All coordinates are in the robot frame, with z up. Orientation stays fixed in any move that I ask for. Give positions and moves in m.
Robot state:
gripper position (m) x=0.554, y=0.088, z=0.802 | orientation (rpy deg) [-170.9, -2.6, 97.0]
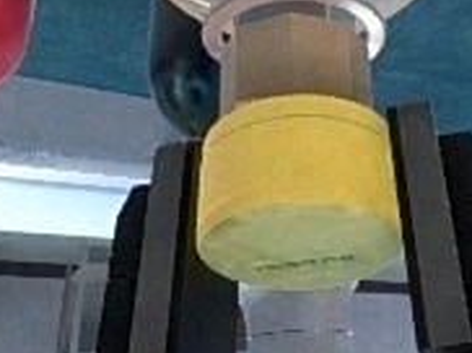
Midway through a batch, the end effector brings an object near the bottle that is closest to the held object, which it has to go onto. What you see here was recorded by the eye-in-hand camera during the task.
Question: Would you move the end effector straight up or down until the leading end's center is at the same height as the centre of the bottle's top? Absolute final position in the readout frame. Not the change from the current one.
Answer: x=0.554, y=0.088, z=0.797

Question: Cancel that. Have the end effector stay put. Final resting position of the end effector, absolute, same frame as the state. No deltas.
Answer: x=0.554, y=0.088, z=0.802

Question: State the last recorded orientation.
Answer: [-170.9, -2.6, 97.0]
